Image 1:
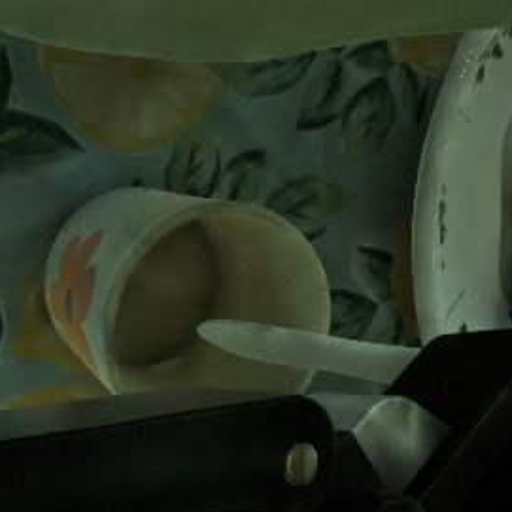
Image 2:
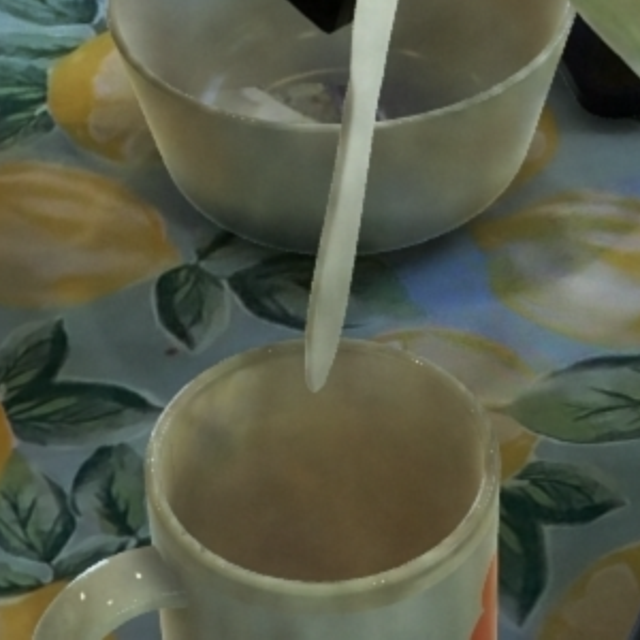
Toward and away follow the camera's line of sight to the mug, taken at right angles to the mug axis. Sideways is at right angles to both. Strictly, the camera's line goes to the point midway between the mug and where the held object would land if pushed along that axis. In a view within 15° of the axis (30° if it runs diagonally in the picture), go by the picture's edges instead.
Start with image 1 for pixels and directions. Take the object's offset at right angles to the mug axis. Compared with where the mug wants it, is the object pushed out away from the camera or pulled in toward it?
Pulled in

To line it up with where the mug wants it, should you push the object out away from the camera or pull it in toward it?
Push out

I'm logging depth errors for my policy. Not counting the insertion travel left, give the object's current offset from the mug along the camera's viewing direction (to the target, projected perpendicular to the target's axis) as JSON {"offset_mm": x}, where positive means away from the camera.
{"offset_mm": -12.0}

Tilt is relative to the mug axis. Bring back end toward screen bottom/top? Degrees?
Toward screen bottom, 9°

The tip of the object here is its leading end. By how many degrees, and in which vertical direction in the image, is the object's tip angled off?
9° down

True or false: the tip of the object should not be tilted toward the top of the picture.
False
